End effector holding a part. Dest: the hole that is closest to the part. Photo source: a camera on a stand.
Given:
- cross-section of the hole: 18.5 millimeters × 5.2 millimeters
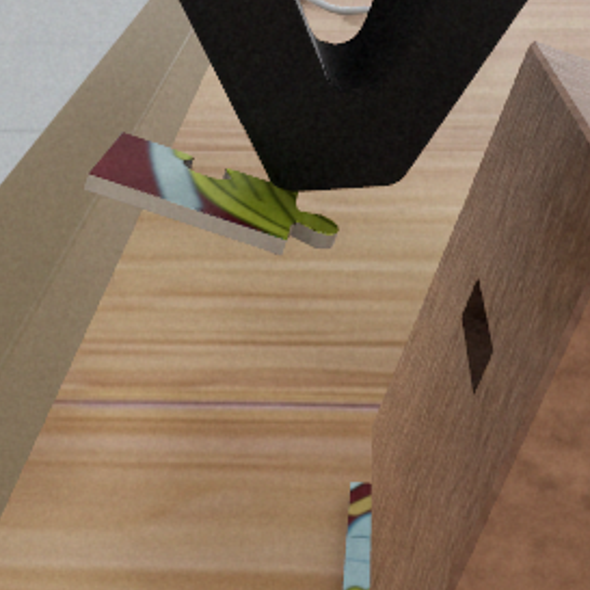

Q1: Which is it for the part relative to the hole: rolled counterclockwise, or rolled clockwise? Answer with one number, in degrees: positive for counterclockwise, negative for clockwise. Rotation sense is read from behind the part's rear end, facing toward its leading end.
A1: 0

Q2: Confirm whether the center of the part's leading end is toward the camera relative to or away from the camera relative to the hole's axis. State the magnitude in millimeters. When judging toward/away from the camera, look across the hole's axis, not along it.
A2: toward, 0.9 mm
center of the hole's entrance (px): (476, 332)
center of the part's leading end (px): (336, 237)
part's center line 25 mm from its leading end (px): (105, 159)
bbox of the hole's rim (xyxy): [461, 276, 493, 396]
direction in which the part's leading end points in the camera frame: [0.95, 0.32, 0.03]

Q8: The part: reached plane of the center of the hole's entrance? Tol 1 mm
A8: no
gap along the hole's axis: 17.1 mm
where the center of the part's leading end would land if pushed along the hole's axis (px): (492, 290)
